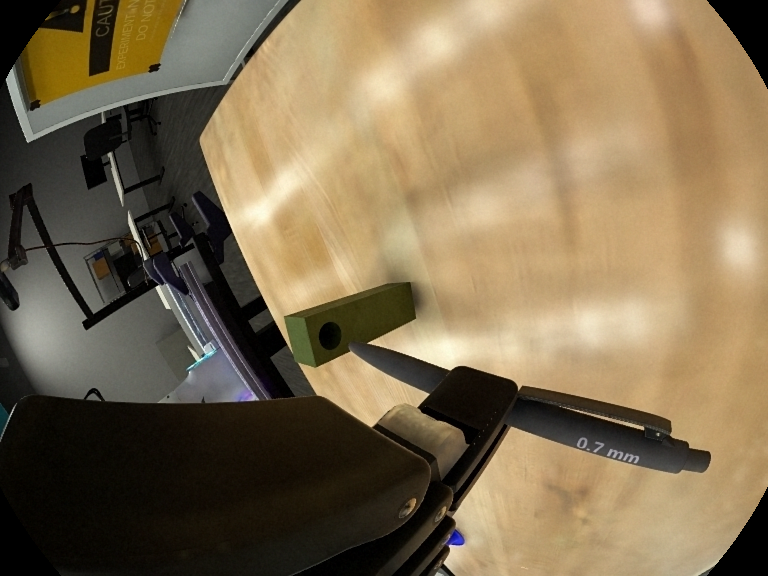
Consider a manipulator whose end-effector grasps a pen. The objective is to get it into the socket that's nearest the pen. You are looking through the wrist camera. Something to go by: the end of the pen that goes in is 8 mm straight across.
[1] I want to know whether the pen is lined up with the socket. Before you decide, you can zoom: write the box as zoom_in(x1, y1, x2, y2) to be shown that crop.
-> zoom_in(290, 280, 400, 390)
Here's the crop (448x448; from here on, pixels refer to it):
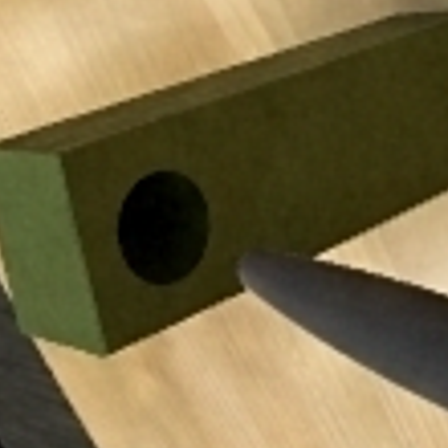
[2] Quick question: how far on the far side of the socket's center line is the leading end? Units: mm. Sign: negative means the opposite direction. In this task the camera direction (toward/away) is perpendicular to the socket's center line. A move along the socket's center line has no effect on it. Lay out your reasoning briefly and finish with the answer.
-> Leading end at (250, 266), socket at (165, 227)
Gap along the axis ≈ 12.5 mm
Pushed straight in, it lands at (178, 255)
Its miss has a component of 16.9 px to the far side
Scale that way ≈ 6.94 px/mm
Offset = 16.9 / 6.94 = 2.4 mm
Answer: 2.4
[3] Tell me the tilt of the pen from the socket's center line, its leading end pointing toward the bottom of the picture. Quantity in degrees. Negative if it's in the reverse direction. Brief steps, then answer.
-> Leading end at (250, 266)
20 mm back along its center line: (385, 323)
If it were straight, that would be at (388, 285)
The difference has a component of 38.2 px toward the bottom of the picture
At about 10.42 px/mm, that's 38.2 / 10.42 = 3.7 mm
Its back end leans asin(3.7 / 20) = 11° that way, so its leading end points toward the top of the picture
Answer: -11
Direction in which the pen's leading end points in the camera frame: [-0.72, -0.14, 0.68]
